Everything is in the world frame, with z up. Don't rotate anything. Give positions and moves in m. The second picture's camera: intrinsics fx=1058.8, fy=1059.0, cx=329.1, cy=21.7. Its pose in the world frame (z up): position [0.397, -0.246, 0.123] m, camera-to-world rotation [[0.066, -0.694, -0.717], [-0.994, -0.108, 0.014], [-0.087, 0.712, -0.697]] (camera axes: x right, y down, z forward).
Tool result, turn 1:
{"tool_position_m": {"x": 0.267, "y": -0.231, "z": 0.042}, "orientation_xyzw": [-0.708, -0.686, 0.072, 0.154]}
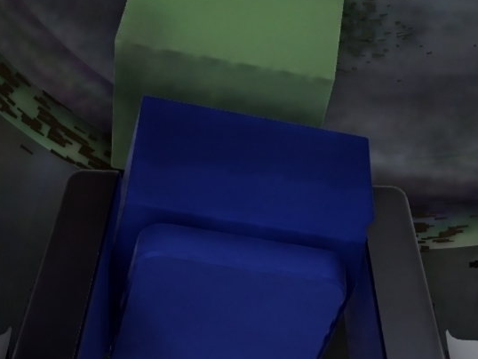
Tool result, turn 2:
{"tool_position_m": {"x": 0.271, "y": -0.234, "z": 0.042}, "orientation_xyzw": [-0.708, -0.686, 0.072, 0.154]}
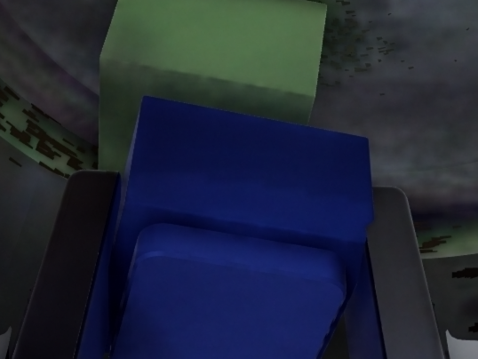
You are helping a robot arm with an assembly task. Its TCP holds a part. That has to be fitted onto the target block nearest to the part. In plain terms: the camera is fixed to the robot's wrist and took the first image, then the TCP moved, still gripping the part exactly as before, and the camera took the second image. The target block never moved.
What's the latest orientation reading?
[-0.708, -0.686, 0.072, 0.154]
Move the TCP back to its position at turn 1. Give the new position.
{"x": 0.267, "y": -0.231, "z": 0.042}
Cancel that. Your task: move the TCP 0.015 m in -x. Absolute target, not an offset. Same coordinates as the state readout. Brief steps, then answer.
Now at {"x": 0.271, "y": -0.234, "z": 0.042}
Move by {"x": -0.015, "y": 0.000, "z": 0.000}
x: 0.271 - 0.015 = 0.256
y: -0.234 + 0.000 = -0.234
z: 0.042 + 0.000 = 0.042
So: {"x": 0.256, "y": -0.234, "z": 0.042}
